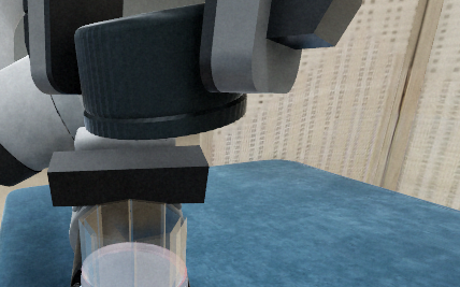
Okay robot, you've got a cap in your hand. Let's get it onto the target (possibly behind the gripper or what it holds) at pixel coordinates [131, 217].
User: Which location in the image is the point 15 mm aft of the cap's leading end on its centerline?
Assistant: (156, 36)

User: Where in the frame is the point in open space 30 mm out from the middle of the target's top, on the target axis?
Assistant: (128, 88)

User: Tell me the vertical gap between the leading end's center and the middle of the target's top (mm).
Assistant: 24.3 mm

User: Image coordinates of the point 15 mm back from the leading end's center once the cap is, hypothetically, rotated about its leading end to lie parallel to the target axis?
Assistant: (161, 35)

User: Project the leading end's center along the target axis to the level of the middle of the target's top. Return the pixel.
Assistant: (160, 225)

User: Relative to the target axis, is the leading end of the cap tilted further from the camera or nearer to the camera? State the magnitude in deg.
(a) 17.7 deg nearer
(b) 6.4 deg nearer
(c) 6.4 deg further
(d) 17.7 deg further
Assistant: c

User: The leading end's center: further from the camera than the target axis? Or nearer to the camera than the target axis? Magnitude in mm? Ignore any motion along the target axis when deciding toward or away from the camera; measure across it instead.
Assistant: Nearer, 4.2 mm

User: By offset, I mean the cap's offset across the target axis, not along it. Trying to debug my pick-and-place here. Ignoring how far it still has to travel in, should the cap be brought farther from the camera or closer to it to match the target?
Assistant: Farther

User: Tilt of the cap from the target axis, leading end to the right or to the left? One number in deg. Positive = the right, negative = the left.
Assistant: 3.5

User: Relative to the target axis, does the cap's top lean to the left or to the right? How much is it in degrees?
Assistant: Left, 3.5 deg
